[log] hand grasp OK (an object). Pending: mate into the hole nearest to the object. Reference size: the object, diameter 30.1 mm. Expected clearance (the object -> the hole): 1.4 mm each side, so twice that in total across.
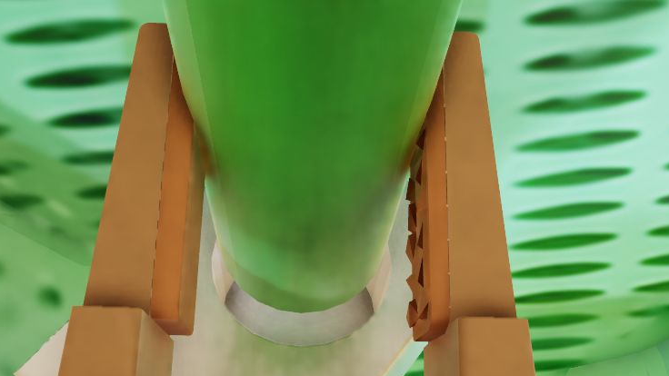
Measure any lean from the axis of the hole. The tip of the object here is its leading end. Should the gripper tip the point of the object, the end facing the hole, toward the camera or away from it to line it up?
Toward the camera
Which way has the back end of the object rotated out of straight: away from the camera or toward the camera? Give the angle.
Toward the camera, 4°
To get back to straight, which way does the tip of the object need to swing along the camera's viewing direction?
Toward the camera
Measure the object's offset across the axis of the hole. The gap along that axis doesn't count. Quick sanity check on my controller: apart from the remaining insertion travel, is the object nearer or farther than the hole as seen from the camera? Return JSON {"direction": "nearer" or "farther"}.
{"direction": "farther"}
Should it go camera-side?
Yes.
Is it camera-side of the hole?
No.
